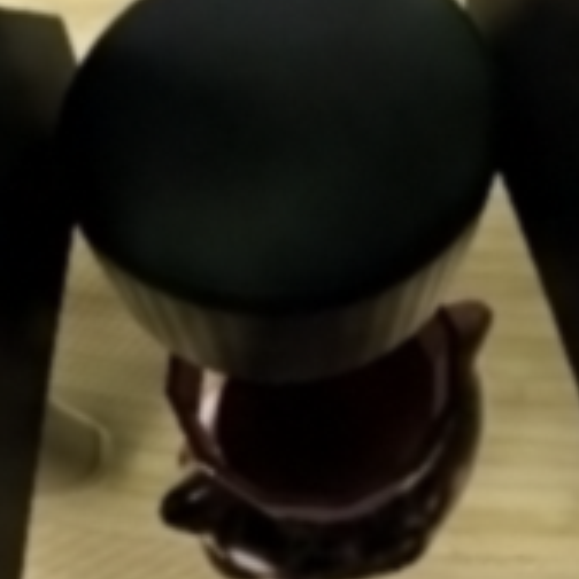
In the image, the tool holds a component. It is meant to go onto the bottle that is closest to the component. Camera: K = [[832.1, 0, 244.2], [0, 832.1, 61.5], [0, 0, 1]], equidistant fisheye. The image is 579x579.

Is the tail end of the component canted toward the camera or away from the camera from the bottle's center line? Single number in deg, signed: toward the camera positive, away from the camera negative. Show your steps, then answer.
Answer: If it were straight, the component would be seen about 27° from end-on
It's seen about 26° from end-on
Its tail end leans 27 - 26 = 1° toward the camera, so its lower end points away from the camera
Answer: 1
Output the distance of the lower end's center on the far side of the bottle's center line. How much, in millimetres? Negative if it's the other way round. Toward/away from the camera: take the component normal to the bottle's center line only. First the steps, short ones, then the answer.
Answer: Lower end at [286, 197], bottle at [311, 363]
Gap along the axis ≈ 17.5 mm
Pushed straight on, it lands at [296, 262]
Its miss has a component of 102.2 px away from the camera
Scale that way ≈ 8.05 px/mm
Offset = 102.2 / 8.05 = 12.7 mm
Answer: 12.7
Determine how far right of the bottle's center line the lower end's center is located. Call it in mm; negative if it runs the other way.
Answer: -0.2
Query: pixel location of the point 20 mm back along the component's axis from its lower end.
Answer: [271, 89]
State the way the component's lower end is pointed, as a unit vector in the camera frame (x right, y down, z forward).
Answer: [0.10, 0.57, 0.81]
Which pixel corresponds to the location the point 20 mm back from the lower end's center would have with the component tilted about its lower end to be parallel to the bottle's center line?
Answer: [269, 86]
